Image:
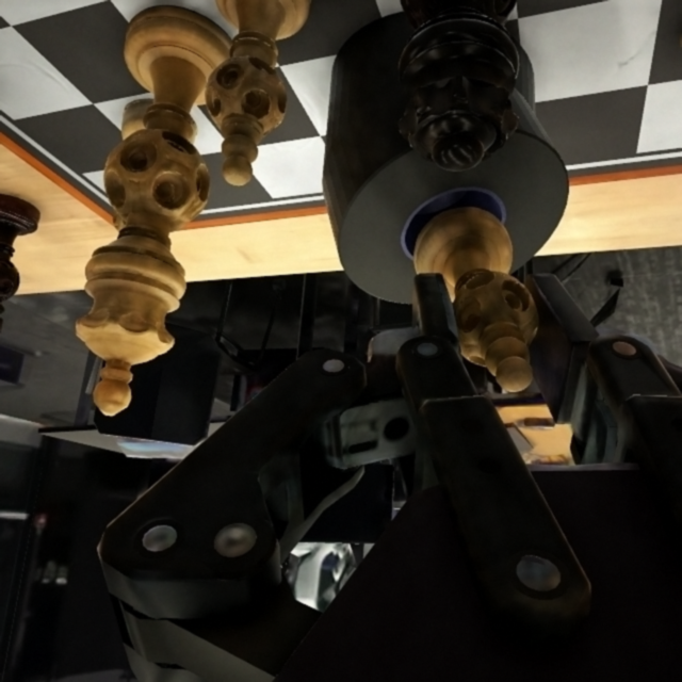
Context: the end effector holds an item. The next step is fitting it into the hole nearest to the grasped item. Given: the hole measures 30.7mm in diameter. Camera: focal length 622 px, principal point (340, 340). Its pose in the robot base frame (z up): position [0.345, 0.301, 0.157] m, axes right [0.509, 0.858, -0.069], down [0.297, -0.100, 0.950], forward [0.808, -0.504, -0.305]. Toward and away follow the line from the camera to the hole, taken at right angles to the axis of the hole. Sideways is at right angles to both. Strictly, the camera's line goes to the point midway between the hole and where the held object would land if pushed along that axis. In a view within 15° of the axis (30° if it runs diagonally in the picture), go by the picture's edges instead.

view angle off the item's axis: 25.2 degrees
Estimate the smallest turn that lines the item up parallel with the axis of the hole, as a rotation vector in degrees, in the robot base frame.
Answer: [4, 24, -9]
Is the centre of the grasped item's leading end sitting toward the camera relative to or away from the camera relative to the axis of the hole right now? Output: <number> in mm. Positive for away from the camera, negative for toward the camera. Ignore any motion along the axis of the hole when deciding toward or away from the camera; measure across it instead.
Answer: 0.4
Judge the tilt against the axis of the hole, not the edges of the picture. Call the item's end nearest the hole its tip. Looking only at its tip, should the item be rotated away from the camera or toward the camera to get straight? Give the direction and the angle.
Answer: Toward the camera, 25.5°
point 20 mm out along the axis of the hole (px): (473, 277)
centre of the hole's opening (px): (453, 229)
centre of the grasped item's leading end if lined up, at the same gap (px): (461, 250)
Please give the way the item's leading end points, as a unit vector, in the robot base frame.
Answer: [0.54, -0.38, -0.75]
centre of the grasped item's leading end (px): (460, 251)
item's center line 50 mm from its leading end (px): (496, 335)
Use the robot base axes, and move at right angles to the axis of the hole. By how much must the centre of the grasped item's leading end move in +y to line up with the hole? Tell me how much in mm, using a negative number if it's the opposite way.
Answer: 0.5
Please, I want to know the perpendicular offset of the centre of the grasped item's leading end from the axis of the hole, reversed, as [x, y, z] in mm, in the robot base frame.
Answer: [-0.4, 0.5, -0.2]
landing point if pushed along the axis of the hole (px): (452, 231)
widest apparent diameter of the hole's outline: 102 px
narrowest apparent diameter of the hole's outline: 65 px
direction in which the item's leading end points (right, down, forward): [0.00, -0.52, 0.86]
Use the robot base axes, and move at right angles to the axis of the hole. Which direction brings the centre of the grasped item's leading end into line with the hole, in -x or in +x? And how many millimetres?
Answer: -x, 0.4 mm
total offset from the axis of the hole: 0.7 mm
